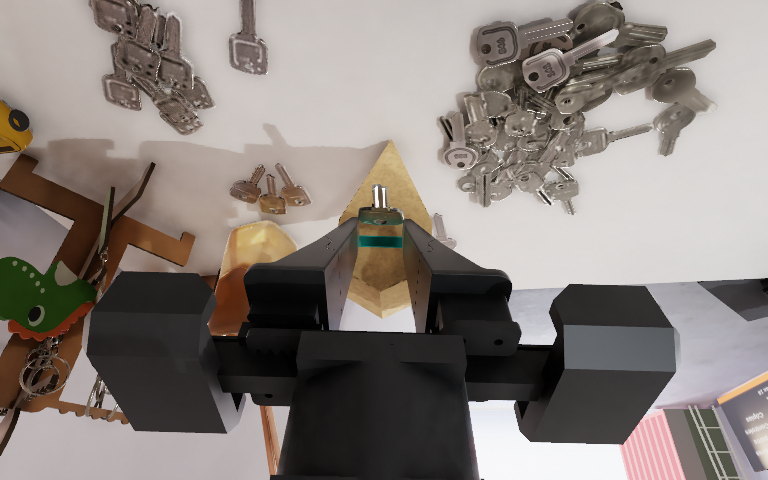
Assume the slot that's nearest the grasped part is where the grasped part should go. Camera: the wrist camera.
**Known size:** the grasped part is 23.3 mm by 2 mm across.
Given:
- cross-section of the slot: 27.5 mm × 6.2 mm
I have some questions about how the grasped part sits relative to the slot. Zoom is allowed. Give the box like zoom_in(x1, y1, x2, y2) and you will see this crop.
zoom_in(310, 110, 490, 290)
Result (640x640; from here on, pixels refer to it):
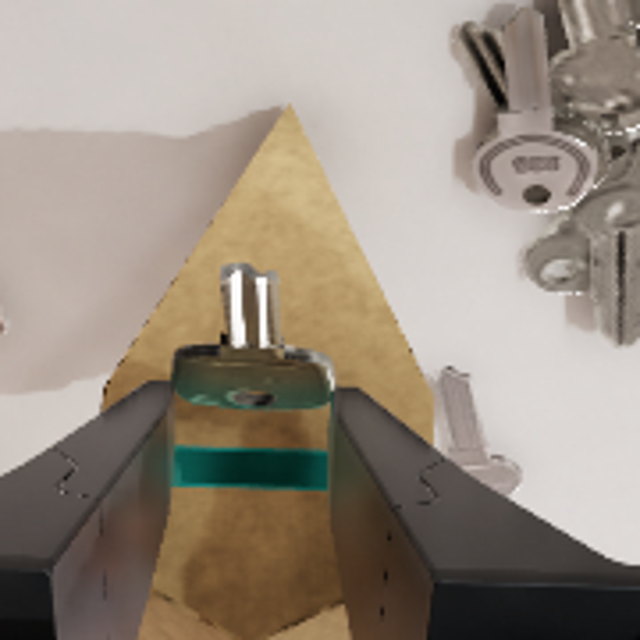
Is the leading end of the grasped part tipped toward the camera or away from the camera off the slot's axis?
Away
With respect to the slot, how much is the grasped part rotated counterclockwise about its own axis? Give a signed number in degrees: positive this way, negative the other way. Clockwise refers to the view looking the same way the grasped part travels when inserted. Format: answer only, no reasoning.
0
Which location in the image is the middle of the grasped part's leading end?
(255, 405)
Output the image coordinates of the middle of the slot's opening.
(261, 468)
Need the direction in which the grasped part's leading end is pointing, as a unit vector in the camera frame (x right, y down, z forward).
[0.02, 0.31, 0.95]
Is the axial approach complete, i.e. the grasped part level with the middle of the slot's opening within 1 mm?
No
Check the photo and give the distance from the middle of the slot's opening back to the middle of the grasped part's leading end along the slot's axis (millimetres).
13.6
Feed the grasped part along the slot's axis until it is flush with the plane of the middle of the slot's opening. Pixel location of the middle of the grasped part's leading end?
(259, 457)
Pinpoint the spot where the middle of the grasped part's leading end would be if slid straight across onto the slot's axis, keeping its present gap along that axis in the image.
(257, 416)
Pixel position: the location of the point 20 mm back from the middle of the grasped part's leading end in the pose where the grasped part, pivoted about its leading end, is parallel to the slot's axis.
(248, 318)
